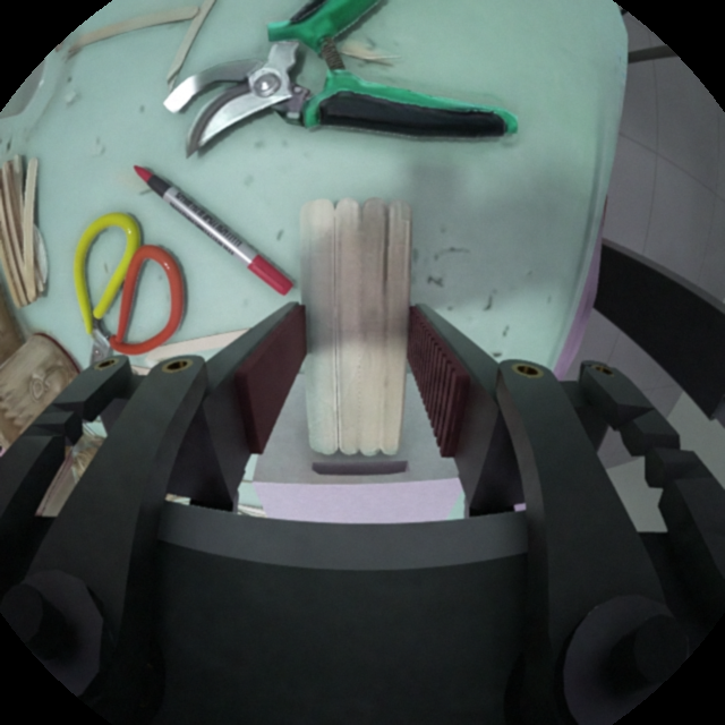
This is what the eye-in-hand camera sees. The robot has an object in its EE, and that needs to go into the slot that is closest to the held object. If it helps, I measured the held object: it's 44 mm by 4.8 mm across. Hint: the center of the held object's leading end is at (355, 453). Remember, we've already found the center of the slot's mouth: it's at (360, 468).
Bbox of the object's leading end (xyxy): [314, 449, 396, 456]
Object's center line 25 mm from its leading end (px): (355, 408)
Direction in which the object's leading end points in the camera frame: [-0.01, 0.95, 0.32]
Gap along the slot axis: 3.2 mm
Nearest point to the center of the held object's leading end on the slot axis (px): (361, 464)
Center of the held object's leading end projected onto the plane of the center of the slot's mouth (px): (355, 457)
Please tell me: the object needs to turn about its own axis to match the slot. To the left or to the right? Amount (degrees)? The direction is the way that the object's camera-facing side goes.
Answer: 3.4° right
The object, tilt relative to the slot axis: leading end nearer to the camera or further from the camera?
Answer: Nearer
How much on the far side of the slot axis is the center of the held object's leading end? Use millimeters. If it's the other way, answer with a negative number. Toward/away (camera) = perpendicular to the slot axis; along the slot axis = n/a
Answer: 7.1
